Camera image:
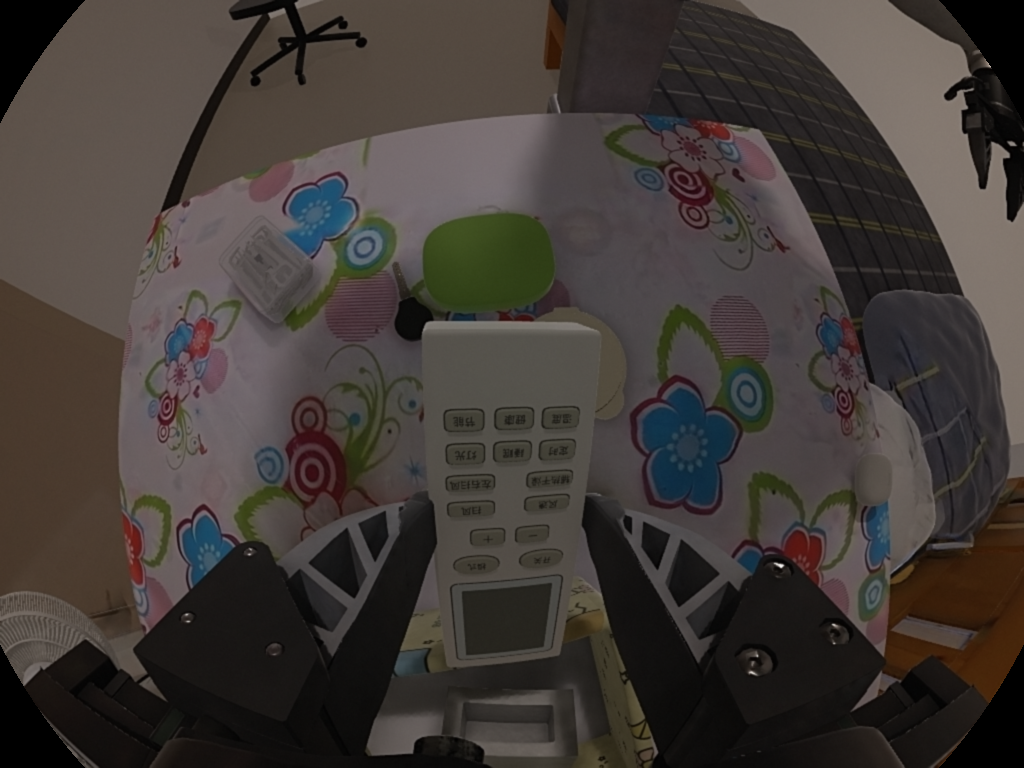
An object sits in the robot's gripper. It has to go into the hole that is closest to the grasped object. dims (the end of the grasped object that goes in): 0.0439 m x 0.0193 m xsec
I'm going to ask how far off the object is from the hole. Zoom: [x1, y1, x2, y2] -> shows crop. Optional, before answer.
[120, 178, 710, 768]
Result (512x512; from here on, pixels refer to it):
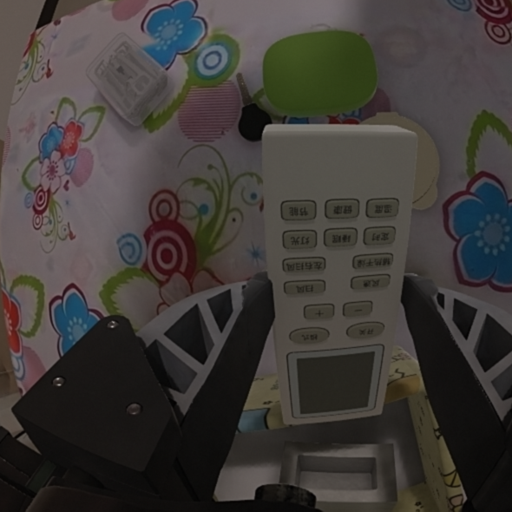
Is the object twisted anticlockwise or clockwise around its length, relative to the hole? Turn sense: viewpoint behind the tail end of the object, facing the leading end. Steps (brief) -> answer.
Across its leading end, its midline runs from [282, 409] to [377, 400]
Matched to the hole, that would run from [283, 402] to [378, 406]
So it's rolled about 11° anticlockwise
Answer: anticlockwise
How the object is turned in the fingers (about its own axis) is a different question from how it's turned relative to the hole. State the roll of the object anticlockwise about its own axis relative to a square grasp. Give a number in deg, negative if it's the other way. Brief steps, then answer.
Across its leading end, its midline runs from [282, 409] to [377, 400]
Square in the fingers, that would run from [282, 403] to [378, 406]
So it's rolled about 10° anticlockwise
Answer: +10
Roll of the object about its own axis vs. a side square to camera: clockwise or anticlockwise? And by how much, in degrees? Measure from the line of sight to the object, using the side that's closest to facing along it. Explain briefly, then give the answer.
Across its leading end, its midline runs from [282, 409] to [377, 400]
Square to the camera, that would run from [282, 403] to [378, 406]
So it's rolled about 10° anticlockwise
Answer: anticlockwise, 10°
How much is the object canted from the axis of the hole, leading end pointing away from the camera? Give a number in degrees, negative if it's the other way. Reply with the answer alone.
-6
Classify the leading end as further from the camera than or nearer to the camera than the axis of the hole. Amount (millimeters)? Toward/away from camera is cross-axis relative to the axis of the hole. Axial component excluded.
further, 7.4 mm
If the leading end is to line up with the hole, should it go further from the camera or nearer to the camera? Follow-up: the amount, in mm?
nearer, 7.4 mm
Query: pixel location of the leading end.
[330, 406]
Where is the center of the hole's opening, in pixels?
[336, 473]
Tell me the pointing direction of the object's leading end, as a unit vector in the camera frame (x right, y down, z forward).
[-0.03, 0.96, 0.26]
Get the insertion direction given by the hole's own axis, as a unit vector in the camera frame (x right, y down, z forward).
[-0.02, 0.93, 0.36]
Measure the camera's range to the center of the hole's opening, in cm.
23.4 cm
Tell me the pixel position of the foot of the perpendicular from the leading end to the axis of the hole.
[338, 419]
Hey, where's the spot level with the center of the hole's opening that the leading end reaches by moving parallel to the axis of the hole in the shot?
[330, 462]
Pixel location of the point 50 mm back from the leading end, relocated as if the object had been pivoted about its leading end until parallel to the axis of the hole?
[331, 336]
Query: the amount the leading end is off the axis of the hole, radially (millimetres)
8.3 mm
